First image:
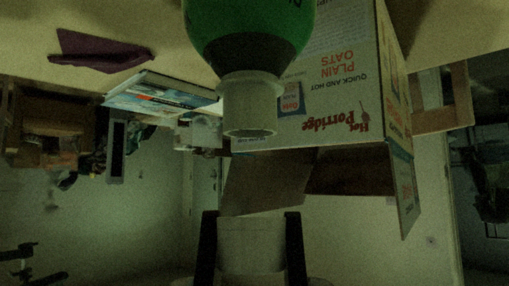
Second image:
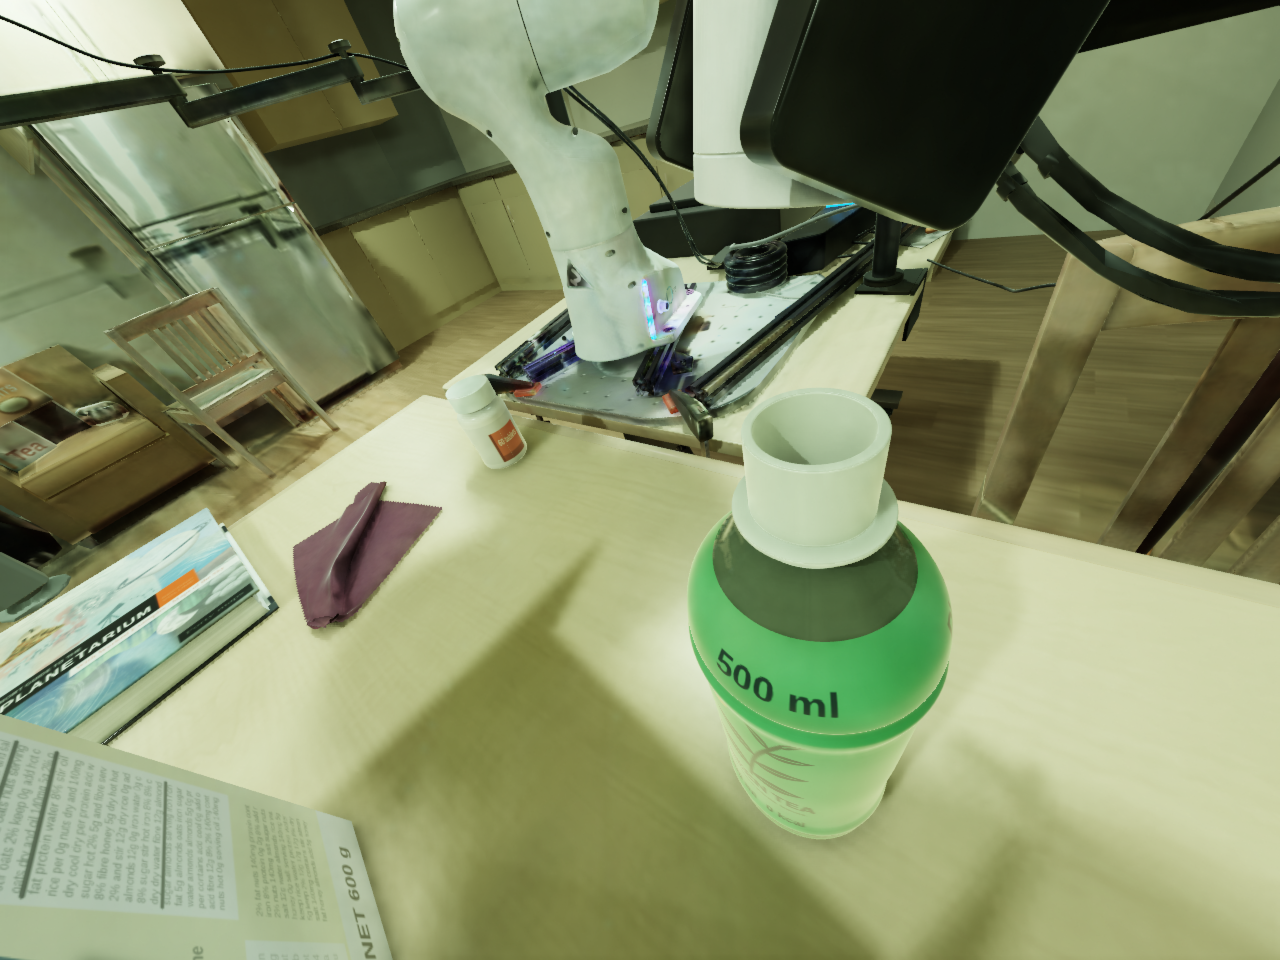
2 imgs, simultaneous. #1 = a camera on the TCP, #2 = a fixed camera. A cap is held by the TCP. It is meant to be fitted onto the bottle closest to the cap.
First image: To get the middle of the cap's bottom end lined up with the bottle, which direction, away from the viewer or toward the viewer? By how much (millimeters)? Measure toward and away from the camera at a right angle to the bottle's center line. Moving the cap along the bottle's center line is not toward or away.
0.0 mm
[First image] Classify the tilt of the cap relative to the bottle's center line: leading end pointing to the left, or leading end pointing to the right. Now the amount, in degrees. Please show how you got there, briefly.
Leading end at x=251, y=216
20 mm back along its center line: x=251, y=266
If it were straight, that would be at x=252, y=264
The difference has a component of 0.5 px to the left
At about 2.35 px/mm, that's 0.5 / 2.35 = 0.2 mm
Its tail end leans asin(0.2 / 20) = 1° that way, so its leading end points to the right
Final answer: 1° right
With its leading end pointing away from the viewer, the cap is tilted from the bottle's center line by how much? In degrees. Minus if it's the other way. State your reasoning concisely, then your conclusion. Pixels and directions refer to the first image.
If it were straight, the cap would be seen about 97° from end-on
It's seen about 90° from end-on
Its tail end leans 97 - 90 = 7° toward the viewer, so its leading end points away from the viewer
Final answer: 7
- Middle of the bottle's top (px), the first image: x=250, y=134
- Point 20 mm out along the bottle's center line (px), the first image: x=250, y=177
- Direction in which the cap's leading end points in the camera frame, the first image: [0.00, -0.96, 0.26]
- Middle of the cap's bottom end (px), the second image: x=820, y=183
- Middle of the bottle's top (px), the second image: x=812, y=425
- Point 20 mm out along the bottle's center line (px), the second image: x=815, y=317
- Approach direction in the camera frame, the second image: [0.24, 0.72, 0.65]
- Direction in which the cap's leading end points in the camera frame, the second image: [0.12, 0.76, 0.64]
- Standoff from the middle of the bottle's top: 37.2 mm
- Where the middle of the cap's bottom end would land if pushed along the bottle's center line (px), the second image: x=812, y=425
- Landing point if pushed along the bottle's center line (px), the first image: x=250, y=134
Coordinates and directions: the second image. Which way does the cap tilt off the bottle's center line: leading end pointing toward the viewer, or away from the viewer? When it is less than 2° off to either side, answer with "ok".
Toward
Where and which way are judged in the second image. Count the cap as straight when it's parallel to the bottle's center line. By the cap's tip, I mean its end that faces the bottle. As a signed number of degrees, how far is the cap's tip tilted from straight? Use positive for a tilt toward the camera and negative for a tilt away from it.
+4°
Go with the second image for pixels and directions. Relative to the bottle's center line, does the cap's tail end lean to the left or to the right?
Right
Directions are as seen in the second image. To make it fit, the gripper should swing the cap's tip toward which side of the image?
Right
